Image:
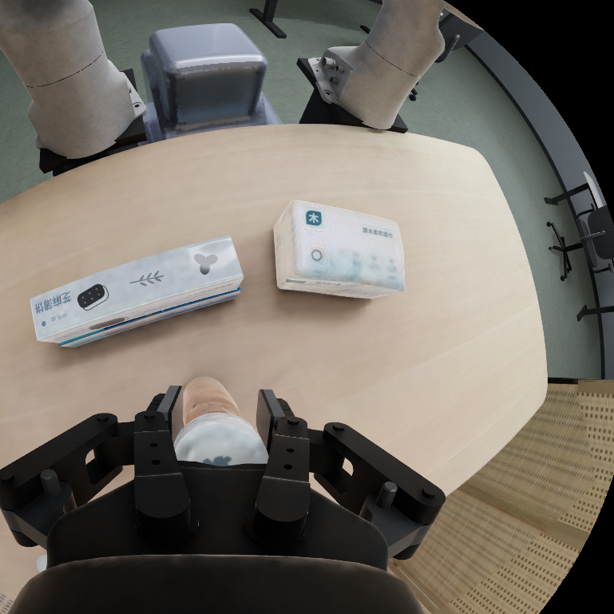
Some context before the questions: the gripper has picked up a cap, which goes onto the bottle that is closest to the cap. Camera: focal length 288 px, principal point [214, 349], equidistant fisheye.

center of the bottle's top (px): [217, 435]
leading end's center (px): [218, 456]
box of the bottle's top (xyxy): [191, 410, 243, 459]
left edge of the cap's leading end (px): [172, 456]
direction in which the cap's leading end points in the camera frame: [-0.01, 0.05, 1.00]
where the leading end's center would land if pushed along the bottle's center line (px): [211, 423]
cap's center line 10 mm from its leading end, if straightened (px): [220, 464]
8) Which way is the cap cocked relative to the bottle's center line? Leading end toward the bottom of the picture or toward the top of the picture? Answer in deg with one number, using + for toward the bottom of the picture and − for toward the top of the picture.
2
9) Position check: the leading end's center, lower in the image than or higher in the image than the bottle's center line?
higher
